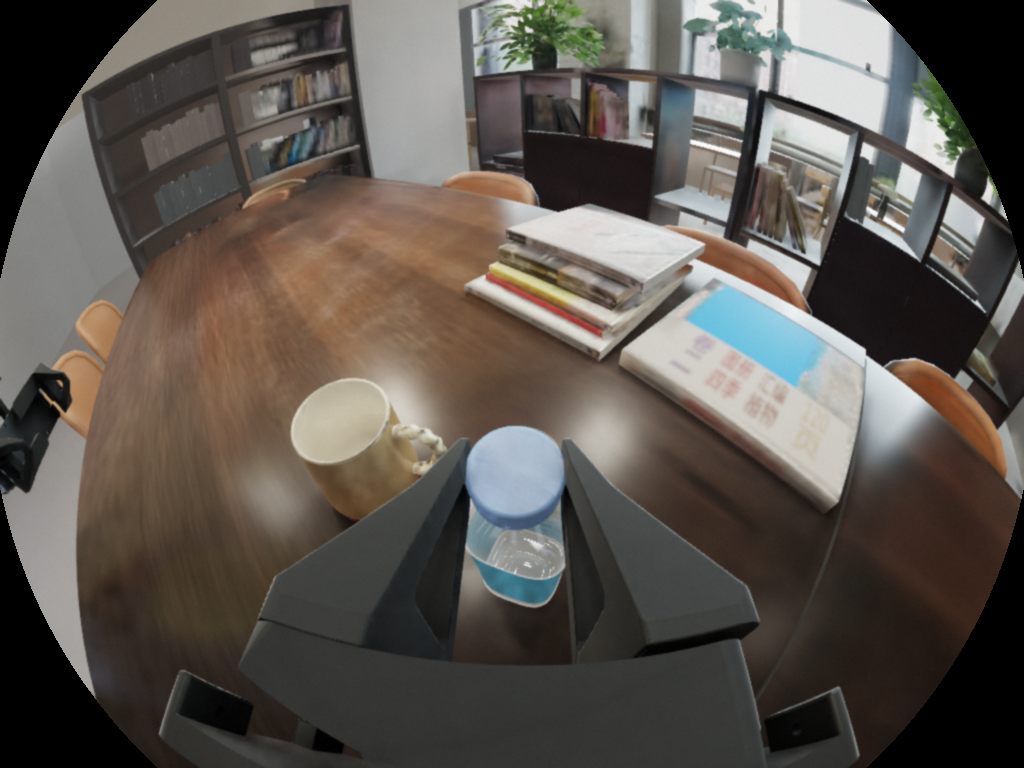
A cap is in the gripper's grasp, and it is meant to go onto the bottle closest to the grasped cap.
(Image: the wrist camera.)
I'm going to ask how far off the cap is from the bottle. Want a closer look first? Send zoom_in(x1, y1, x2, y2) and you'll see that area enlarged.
zoom_in(390, 410, 650, 670)
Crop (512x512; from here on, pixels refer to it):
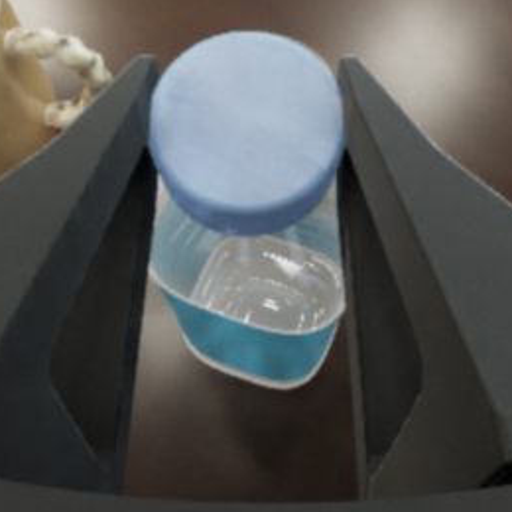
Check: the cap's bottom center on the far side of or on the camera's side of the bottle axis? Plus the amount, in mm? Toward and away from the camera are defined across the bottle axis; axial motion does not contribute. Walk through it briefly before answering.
Bottom at (247, 149), bottle at (263, 89)
Gap along the axis ≈ 2.9 mm
Pushed straight on, it lands at (248, 157)
Its miss has a component of 68.0 px towards the camera
Scale that way ≈ 4.77 px/mm
Offset = 68.0 / 4.77 = 14.3 mm
Final answer: 14.3 mm to the camera's side
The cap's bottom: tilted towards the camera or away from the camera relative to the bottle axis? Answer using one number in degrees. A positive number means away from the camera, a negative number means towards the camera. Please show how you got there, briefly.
If it were straight, the cap would be seen about 29° from end-on
It's seen about 18° from end-on
Its back end leans 29 - 18 = 11° towards the camera, so its bottom points away from the camera
Final answer: 11
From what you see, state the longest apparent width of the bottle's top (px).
146
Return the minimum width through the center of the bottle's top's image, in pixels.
120
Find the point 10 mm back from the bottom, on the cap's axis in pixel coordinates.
(246, 130)
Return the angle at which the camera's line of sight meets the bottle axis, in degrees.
34
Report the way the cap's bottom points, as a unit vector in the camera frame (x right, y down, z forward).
[0.02, 0.56, 0.83]
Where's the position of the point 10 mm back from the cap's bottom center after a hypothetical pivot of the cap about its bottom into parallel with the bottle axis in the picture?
(246, 119)
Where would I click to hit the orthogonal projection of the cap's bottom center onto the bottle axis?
(263, 80)
